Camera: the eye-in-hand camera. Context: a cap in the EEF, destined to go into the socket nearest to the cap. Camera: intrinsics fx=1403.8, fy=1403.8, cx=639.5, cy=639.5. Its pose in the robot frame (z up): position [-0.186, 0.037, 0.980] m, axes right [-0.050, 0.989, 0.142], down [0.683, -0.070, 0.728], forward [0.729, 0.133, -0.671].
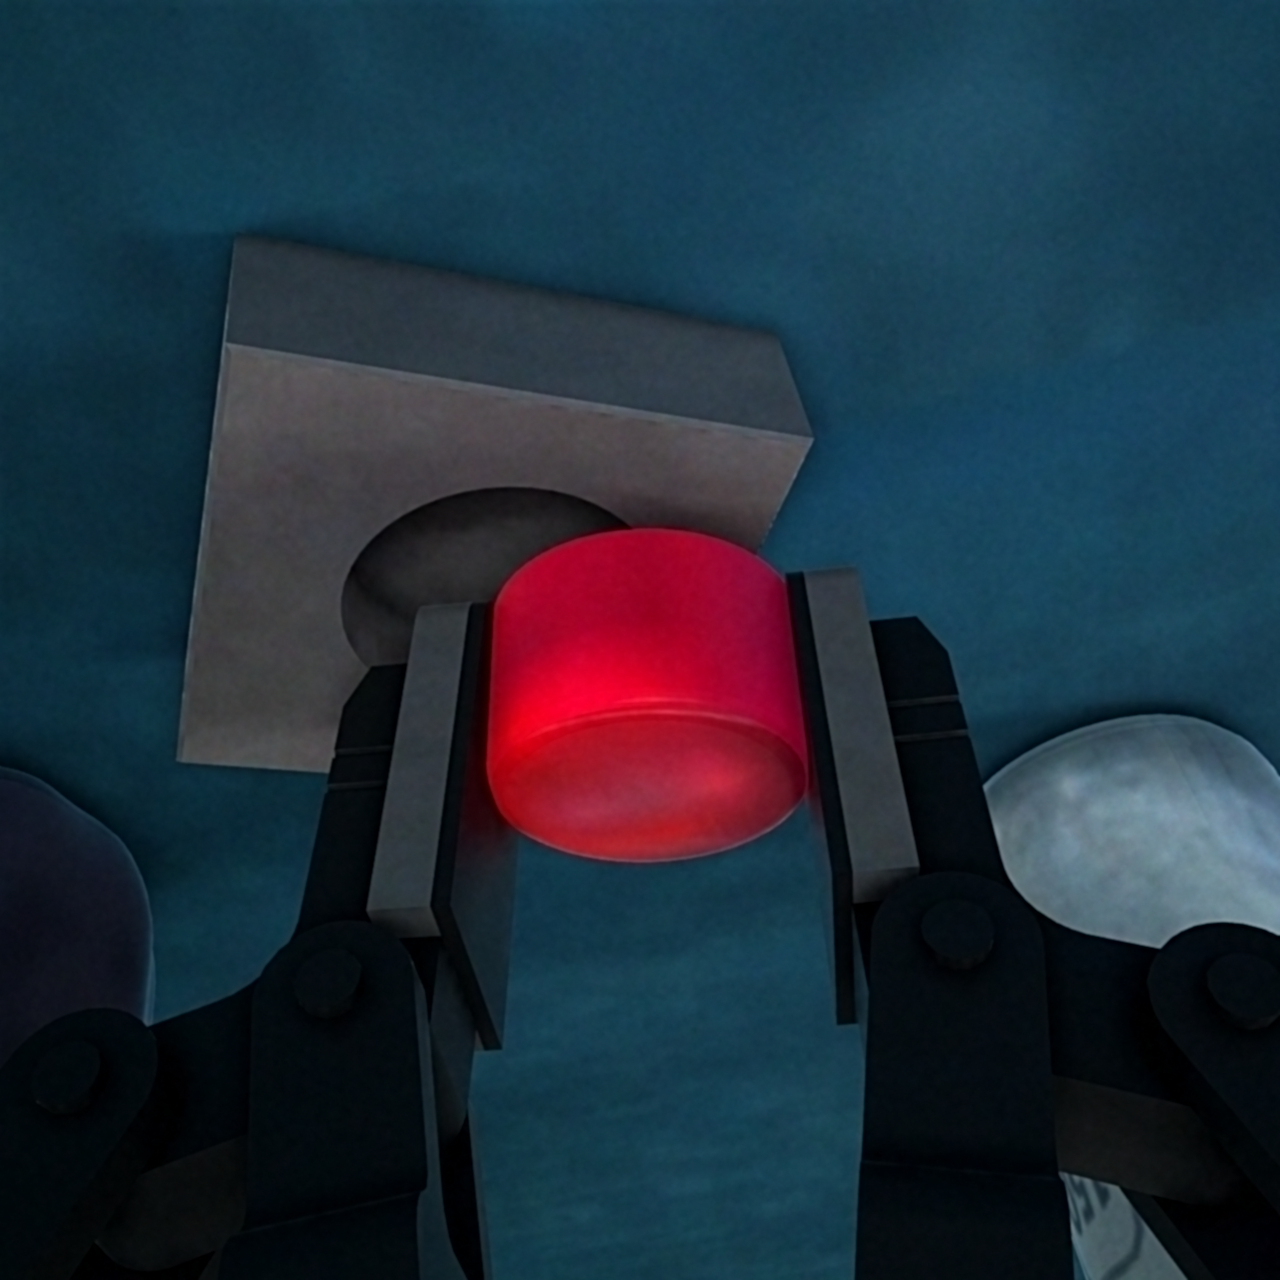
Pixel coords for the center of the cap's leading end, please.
(644, 625)
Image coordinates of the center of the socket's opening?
(503, 608)
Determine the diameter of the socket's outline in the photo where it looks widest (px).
321 px
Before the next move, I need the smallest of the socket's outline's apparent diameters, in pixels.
222 px
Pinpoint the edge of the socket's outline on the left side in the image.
(344, 632)
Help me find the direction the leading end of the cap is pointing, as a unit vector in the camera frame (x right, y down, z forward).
[-0.02, -0.82, 0.58]
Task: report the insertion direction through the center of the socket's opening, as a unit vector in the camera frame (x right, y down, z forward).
[-0.14, -0.73, 0.67]
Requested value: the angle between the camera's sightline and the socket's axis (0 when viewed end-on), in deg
45.7°
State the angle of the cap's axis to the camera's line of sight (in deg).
54.2°
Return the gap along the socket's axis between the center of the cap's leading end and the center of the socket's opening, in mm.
4.5 mm
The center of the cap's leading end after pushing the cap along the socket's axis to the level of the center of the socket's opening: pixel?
(637, 593)
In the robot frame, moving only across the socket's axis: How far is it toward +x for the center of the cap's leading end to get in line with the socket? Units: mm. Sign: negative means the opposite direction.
0.8
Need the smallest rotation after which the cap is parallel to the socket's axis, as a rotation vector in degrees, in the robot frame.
[-7, -8, 0]
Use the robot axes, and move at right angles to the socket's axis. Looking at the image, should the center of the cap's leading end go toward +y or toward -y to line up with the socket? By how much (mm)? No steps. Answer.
-y, 13.6 mm
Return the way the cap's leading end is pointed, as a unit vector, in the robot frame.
[-0.14, 0.11, -0.98]
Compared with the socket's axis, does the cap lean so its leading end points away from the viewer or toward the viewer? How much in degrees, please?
toward, 7.0°
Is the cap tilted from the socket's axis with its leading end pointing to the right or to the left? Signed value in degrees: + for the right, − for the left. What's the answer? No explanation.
7.4
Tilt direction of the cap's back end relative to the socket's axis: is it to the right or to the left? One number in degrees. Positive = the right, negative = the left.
-7.4
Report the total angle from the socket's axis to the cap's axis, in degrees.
10.2°
